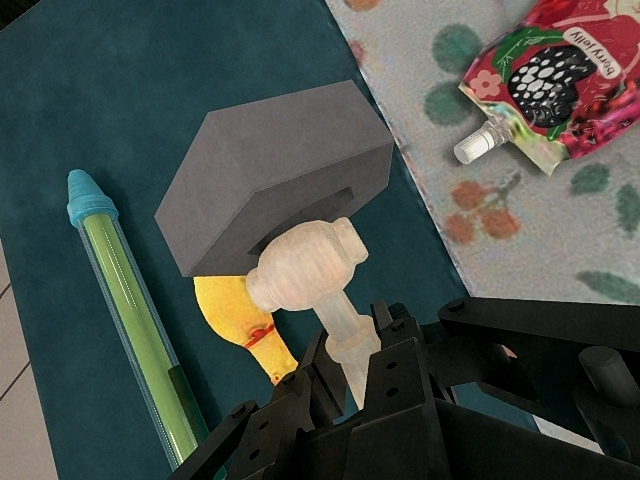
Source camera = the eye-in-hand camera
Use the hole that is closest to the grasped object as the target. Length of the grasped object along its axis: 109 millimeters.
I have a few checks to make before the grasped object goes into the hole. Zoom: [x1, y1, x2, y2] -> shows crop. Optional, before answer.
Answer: [60, 90, 440, 470]
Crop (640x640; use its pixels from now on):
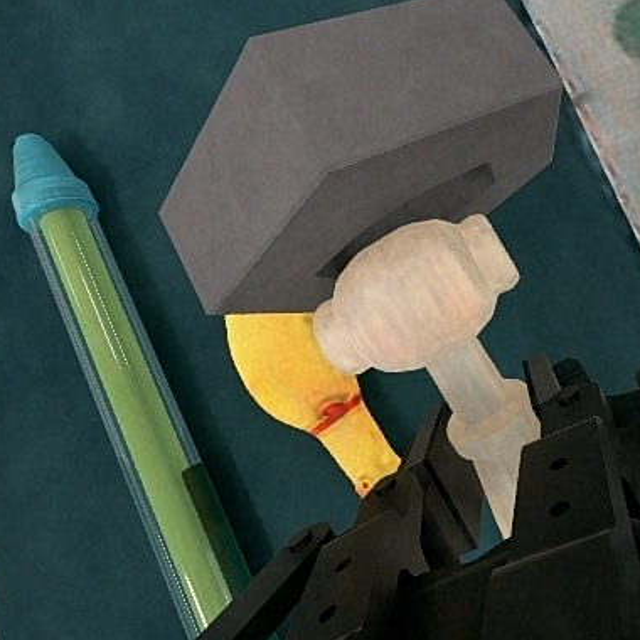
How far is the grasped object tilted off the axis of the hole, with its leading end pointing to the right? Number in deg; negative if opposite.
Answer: -1
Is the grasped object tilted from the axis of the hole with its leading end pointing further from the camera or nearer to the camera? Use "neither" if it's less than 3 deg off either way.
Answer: Nearer
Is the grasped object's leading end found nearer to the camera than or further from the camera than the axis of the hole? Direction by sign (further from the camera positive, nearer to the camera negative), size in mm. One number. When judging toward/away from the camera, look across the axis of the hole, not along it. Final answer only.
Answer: -13.1
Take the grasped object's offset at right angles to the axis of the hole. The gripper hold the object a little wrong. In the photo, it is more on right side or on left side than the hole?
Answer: Left side
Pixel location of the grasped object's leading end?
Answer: (380, 239)
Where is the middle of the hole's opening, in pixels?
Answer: (409, 226)
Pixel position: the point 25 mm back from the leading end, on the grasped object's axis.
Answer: (436, 327)
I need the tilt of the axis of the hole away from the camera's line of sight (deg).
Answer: 74
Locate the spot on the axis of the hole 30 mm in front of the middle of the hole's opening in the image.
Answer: (469, 326)
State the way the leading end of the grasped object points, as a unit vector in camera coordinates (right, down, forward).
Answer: [-0.51, -0.84, -0.17]
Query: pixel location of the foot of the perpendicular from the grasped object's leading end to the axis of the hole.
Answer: (414, 235)
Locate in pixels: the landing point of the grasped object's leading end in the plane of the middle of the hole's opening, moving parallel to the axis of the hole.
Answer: (374, 228)
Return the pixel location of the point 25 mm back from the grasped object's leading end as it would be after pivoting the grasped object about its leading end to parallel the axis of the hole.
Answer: (435, 333)
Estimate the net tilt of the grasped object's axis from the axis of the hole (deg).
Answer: 21
